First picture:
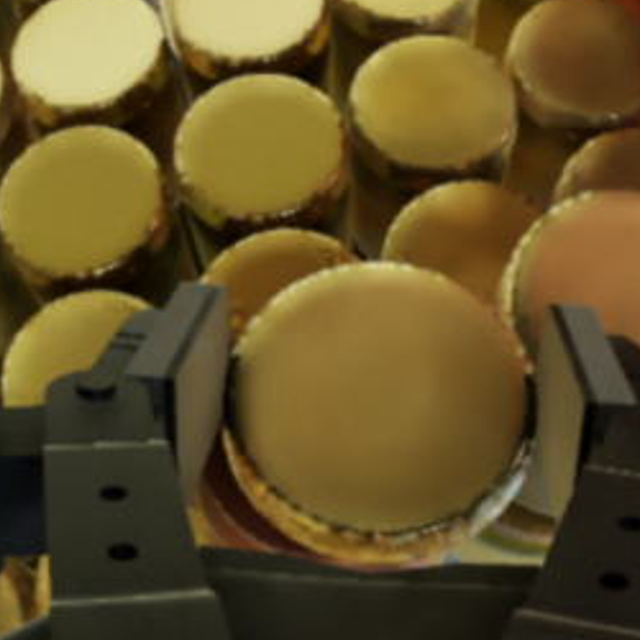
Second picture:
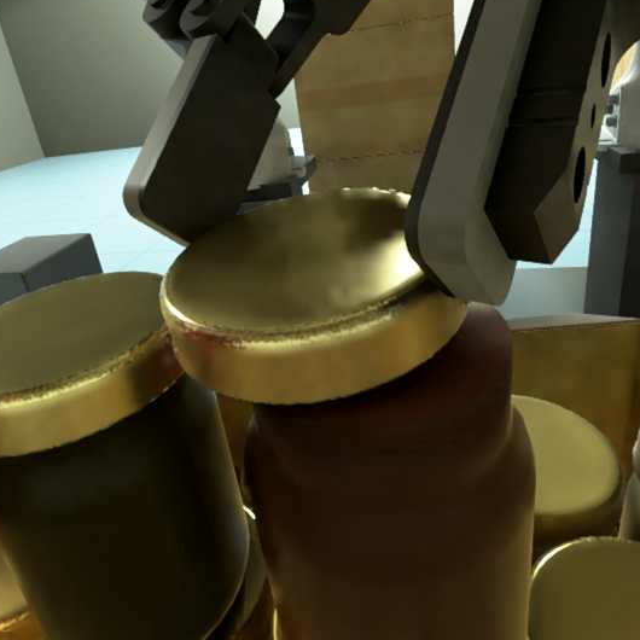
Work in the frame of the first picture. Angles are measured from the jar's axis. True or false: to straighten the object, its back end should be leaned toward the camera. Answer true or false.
true

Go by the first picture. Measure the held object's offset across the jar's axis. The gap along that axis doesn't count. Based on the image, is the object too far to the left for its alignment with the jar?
No

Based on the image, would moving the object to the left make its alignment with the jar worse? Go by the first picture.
No

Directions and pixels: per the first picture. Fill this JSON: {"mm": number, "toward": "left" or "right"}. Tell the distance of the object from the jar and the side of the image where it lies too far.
{"mm": 10.0, "toward": "right"}
